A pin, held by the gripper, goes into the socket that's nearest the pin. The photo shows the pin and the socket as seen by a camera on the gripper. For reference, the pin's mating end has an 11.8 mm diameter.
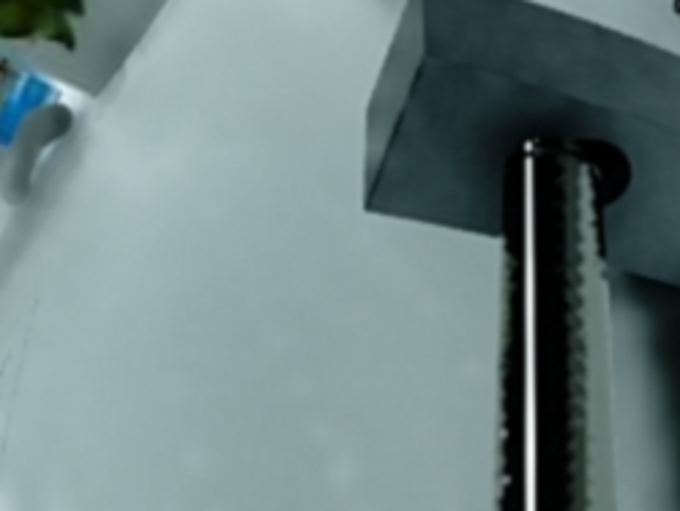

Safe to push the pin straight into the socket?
Not yet. Tilt the pin's rear end 8° right and 2° toward the camera, pivoting on its leading end. Shift the pin 4 mm right and 4 mm away from the camera. Then push it straight in.

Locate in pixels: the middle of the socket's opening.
[584, 176]

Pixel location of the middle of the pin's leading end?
[551, 171]

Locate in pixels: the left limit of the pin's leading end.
[505, 179]

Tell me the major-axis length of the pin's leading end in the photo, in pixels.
96 px

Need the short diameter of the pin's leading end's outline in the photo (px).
69 px

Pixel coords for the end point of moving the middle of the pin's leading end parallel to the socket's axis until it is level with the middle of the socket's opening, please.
[549, 160]

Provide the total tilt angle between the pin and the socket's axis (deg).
8°
